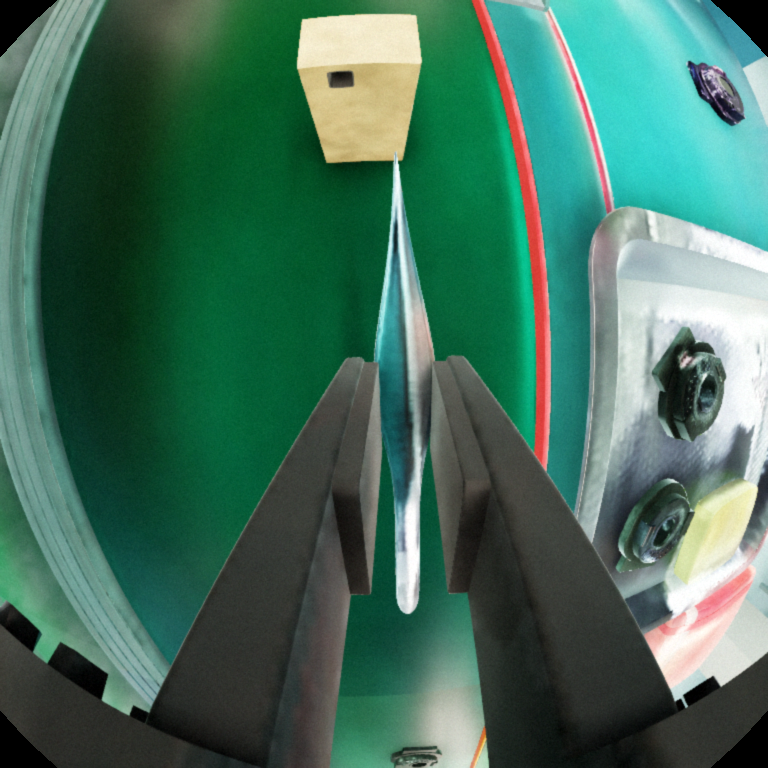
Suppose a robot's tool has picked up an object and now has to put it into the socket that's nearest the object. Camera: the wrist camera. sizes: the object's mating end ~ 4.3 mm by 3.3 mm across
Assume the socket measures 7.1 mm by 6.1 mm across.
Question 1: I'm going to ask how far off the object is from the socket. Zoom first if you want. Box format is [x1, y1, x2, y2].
[210, 0, 530, 320]
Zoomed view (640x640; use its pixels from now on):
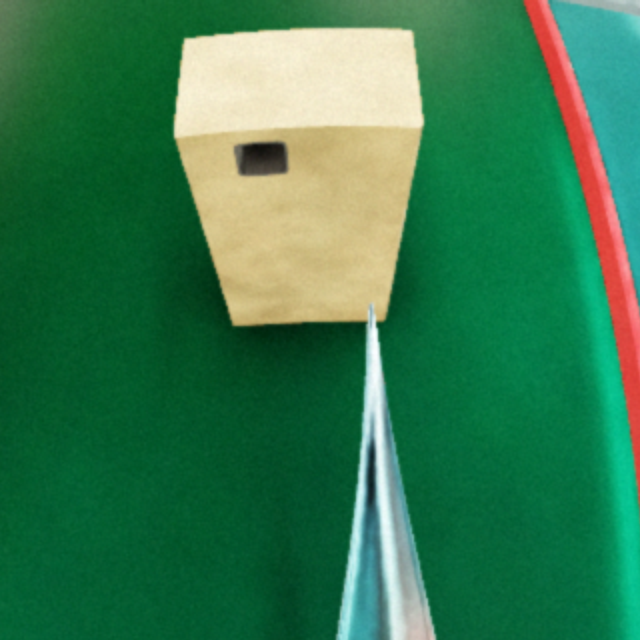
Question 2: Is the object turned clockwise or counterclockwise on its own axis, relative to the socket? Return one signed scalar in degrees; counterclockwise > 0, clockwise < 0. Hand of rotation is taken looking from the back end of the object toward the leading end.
-0.5
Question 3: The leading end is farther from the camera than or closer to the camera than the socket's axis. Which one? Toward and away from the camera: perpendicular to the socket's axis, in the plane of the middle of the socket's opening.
Closer
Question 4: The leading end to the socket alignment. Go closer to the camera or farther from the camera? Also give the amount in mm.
4 mm farther
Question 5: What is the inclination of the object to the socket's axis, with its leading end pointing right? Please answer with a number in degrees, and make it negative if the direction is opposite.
-0.6
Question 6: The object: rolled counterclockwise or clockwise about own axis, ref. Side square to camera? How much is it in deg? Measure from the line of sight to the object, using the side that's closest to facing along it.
5.1° clockwise
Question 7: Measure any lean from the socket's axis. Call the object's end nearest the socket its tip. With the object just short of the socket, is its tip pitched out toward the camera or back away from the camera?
Out toward the camera
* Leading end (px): (370,308)
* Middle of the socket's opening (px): (261,159)
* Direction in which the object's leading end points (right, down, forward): [-0.04, -0.98, -0.21]
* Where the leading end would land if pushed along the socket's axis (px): (361,139)
